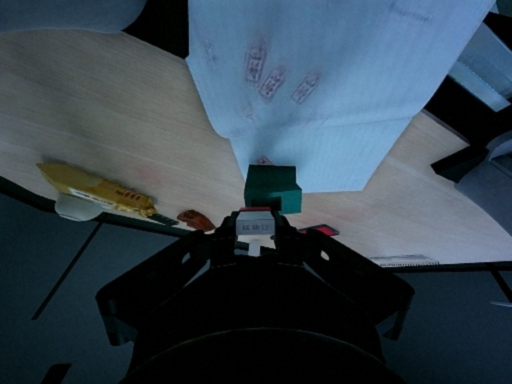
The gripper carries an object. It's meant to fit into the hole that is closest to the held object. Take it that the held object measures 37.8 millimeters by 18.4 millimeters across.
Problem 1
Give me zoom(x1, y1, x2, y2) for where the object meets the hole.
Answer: zoom(180, 160, 300, 280)
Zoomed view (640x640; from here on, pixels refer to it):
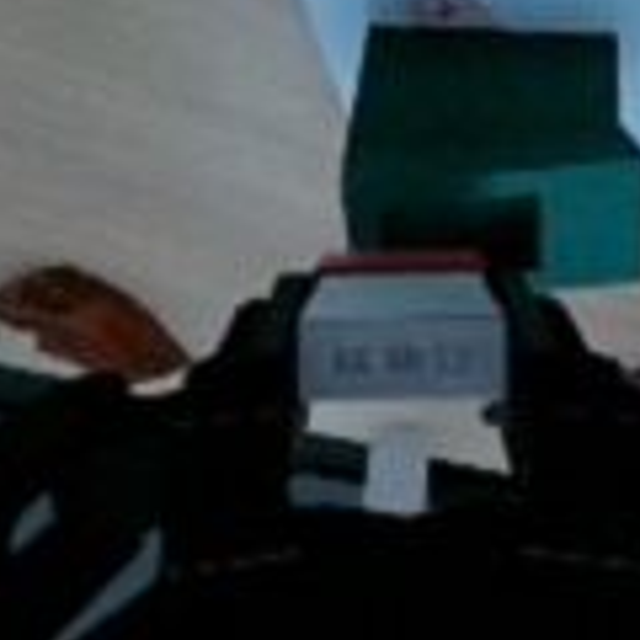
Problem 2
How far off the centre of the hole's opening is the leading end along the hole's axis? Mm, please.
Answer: Hard to tell from this far: roughly 10 to 31 mm. A closer look would help.
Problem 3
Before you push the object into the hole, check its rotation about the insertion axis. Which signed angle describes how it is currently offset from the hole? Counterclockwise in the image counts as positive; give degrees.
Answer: -5°
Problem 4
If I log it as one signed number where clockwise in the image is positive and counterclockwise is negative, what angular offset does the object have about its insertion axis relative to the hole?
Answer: 5°
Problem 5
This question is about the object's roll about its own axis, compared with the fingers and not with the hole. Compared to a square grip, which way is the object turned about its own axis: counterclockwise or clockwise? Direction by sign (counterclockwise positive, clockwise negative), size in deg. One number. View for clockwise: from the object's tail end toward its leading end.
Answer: 0
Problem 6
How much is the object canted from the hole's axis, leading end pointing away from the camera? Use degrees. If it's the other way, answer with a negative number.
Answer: 21
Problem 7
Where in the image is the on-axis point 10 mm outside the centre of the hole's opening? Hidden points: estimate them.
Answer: [464, 259]
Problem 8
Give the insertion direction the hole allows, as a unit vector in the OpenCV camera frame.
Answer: [-0.03, -0.38, 0.92]
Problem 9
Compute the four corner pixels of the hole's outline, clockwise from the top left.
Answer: [376, 208], [540, 193], [542, 270], [384, 285]
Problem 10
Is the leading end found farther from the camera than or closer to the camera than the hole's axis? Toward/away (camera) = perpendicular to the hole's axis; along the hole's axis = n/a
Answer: Farther
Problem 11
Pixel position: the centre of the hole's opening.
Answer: [460, 240]
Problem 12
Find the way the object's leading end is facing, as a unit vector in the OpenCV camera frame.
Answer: [-0.01, -0.03, 1.00]
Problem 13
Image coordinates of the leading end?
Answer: [400, 289]
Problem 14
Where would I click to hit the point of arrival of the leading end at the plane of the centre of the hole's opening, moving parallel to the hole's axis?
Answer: [399, 260]
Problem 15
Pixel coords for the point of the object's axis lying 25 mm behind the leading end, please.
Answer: [401, 310]
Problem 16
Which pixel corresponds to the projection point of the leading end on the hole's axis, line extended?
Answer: [466, 268]
